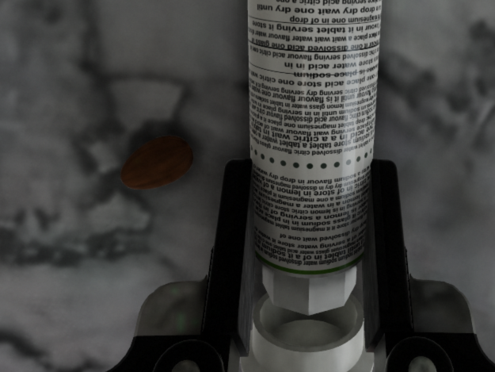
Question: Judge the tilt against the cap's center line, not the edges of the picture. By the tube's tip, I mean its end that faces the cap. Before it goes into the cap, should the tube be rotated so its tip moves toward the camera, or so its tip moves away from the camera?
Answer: It should be rotated so its tip moves toward the camera.
